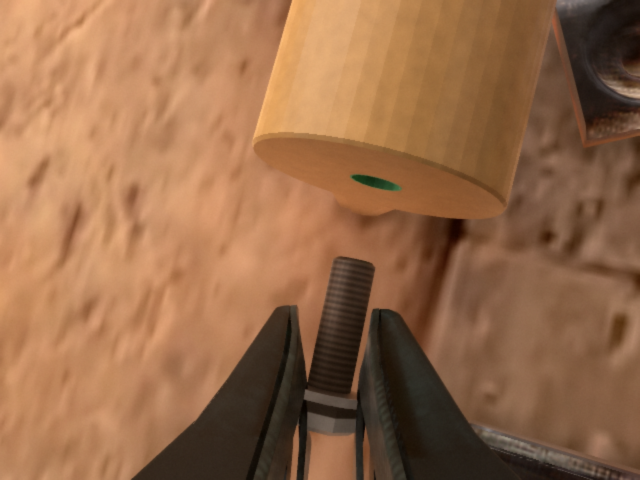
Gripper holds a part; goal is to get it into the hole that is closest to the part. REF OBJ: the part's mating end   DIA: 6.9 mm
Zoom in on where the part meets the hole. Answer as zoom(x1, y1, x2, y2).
zoom(130, 90, 510, 470)
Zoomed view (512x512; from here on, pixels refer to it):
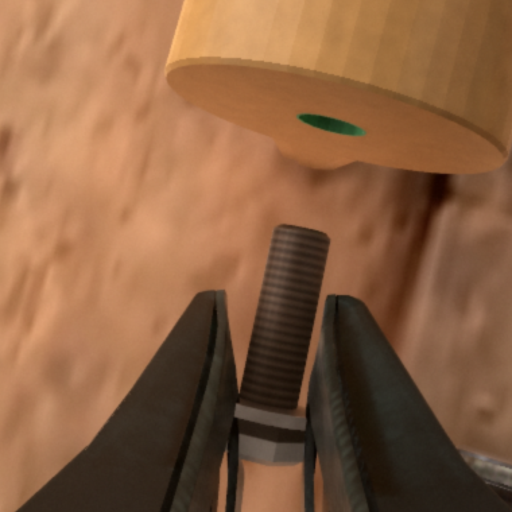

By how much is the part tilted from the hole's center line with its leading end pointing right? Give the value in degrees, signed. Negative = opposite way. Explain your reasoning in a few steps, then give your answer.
Leading end at (302, 228)
20 mm back along its center line: (268, 399)
If it were straight, that would be at (258, 397)
The difference has a component of 9.8 px right
At about 8.76 px/mm, that's 9.8 / 8.76 = 1.1 mm
Its back end leans asin(1.1 / 20) = 3° that way, so its leading end points left
Final answer: -3
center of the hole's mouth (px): (331, 125)
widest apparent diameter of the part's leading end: 58 px
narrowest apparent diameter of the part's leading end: 5 px
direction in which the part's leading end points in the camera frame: [0.20, -0.97, 0.10]
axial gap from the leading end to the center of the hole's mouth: 13.1 mm
